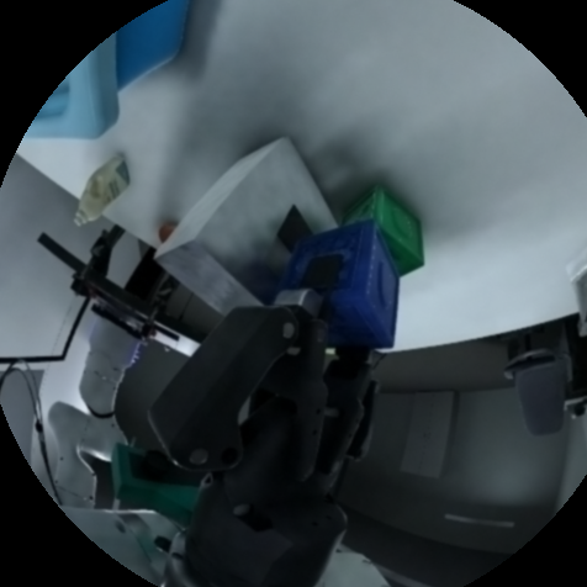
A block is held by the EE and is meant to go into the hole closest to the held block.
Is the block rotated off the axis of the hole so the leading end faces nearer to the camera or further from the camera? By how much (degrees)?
4° further
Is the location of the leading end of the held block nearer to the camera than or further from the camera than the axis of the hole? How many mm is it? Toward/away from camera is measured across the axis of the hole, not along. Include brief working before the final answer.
Leading end at (307, 295), hole at (300, 256)
Gap along the axis ≈ 7.0 mm
Pushed straight in, it lands at (299, 295)
Its miss has a component of 5.3 px nearer to the camera
Scale that way ≈ 0.81 px/mm
Offset = 5.3 / 0.81 = 6.5 mm
Answer: 6.5 mm nearer
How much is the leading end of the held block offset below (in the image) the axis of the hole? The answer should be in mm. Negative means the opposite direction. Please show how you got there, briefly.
Leading end at (307, 295), hole at (300, 256)
Gap along the axis ≈ 7.0 mm
Pushed straight in, it lands at (299, 295)
Its miss has a component of 39.0 px toward the bottom of the picture
Scale that way ≈ 1.46 px/mm
Offset = 39.0 / 1.46 = 26.7 mm
Answer: 26.7
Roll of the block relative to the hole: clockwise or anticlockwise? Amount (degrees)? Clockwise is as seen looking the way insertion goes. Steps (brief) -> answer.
Across its leading end, its midline runs from (296, 331) to (317, 265)
Matched to the hole, that would run from (296, 332) to (317, 264)
So it's rolled about 0°
Answer: 0°
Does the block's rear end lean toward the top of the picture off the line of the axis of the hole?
Yes
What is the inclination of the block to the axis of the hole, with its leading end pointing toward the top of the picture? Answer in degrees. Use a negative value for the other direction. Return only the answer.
-4
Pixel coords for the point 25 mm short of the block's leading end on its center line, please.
(341, 291)
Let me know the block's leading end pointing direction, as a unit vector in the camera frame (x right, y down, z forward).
[-0.81, 0.09, 0.58]
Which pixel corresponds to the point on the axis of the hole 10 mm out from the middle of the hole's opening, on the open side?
(313, 255)
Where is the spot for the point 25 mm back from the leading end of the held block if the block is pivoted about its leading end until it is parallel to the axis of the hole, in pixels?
(343, 294)
